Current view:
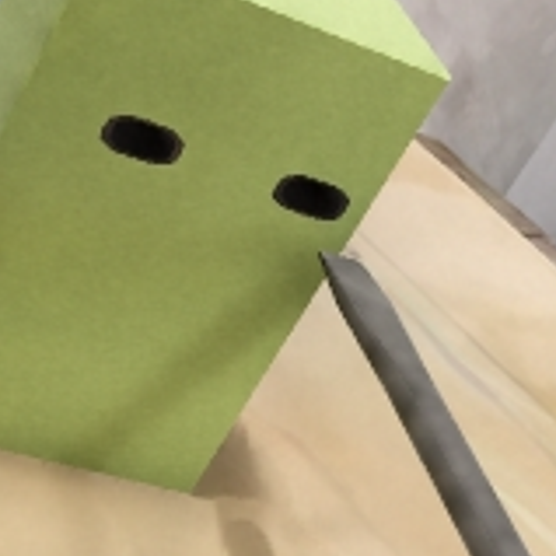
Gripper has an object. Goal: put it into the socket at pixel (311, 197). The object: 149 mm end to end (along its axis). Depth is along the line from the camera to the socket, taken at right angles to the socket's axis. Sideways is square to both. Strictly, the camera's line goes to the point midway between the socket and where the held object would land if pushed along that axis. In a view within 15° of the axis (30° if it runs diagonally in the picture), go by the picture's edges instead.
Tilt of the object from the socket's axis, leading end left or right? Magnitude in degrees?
left, 1 degree
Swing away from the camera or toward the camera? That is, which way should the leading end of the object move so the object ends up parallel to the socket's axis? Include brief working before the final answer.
If it were straight, the object would be seen about 40° from end-on
It's seen about 44° from end-on
Its back end leans 44 - 40 = 4° away from the camera, so its leading end points toward the camera
Answer: away
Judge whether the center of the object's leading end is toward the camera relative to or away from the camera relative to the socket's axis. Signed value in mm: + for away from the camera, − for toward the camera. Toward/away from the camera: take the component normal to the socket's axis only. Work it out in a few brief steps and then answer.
Leading end at (340, 258), socket at (311, 197)
Gap along the axis ≈ 2.3 mm
Pushed straight in, it lands at (335, 249)
Its miss has a component of 56.3 px away from the camera
Scale that way ≈ 5.69 px/mm
Offset = 56.3 / 5.69 = 9.9 mm
Answer: 9.9
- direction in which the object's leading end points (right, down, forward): [-0.27, -0.54, 0.80]
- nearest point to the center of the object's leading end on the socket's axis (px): (316, 207)
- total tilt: 4 degrees
